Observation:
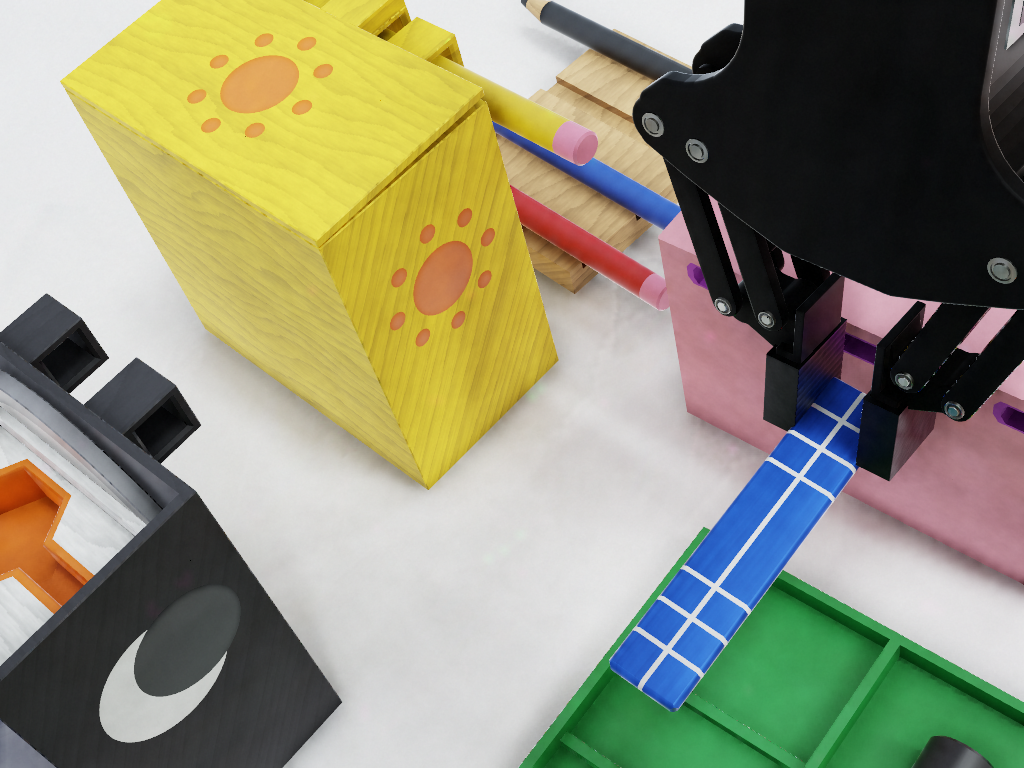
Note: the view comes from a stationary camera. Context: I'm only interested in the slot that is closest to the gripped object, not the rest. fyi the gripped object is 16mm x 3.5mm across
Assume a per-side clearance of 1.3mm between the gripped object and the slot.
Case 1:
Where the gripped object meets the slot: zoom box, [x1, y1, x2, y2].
[684, 260, 1024, 600]
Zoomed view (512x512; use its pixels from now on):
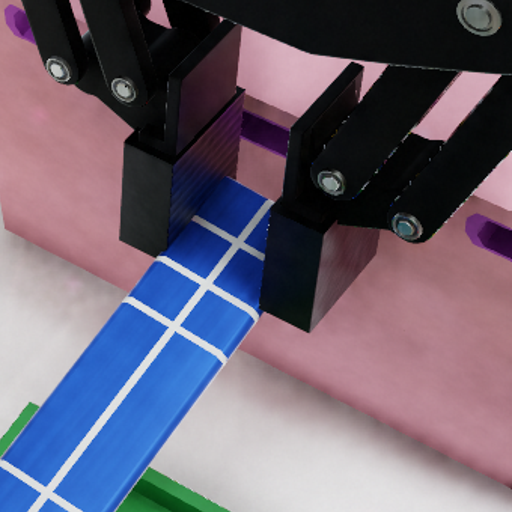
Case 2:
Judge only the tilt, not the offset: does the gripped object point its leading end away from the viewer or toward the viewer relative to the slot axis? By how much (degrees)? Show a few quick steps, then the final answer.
If it were straight, the gripped object would be seen about 60° from end-on
It's seen about 61° from end-on
Its tail end leans 61 - 60 = 1° away from the viewer, so its leading end points toward the viewer
Answer: 1° toward
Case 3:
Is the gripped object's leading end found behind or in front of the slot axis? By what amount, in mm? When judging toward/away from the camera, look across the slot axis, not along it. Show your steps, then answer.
Leading end at [271, 203], slot at [288, 144]
Gap along the axis ≈ 10.9 mm
Pushed straight in, it lands at [312, 150]
Its miss has a component of 8.6 px toward the viewer
Scale that way ≈ 3.77 px/mm
Offset = 8.6 / 3.77 = 2.3 mm
Answer: 2.3 mm in front
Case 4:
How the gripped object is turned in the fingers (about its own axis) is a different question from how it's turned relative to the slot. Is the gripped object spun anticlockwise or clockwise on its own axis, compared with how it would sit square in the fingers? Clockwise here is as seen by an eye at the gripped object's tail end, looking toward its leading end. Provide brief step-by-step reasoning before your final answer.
Across its leading end, its midline runs from [222, 175] to [322, 232]
Square in the fingers, that would run from [222, 180] to [322, 228]
So it's rolled about 8° clockwise
Answer: clockwise
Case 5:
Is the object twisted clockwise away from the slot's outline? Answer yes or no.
Yes
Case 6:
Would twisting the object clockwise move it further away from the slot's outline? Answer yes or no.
Yes
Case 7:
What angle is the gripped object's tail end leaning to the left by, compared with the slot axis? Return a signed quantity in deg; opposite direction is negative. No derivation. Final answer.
0
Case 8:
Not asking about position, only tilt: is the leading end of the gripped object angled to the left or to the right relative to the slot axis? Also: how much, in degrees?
0°
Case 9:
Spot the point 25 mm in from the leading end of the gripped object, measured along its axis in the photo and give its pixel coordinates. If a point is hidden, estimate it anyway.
[173, 332]
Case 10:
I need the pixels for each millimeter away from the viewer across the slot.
3.7
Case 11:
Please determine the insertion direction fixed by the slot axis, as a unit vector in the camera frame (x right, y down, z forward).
[0.62, -0.69, 0.37]
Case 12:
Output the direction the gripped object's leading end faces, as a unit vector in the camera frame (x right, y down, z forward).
[0.62, -0.70, 0.36]
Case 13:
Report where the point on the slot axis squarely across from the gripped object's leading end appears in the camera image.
[248, 197]
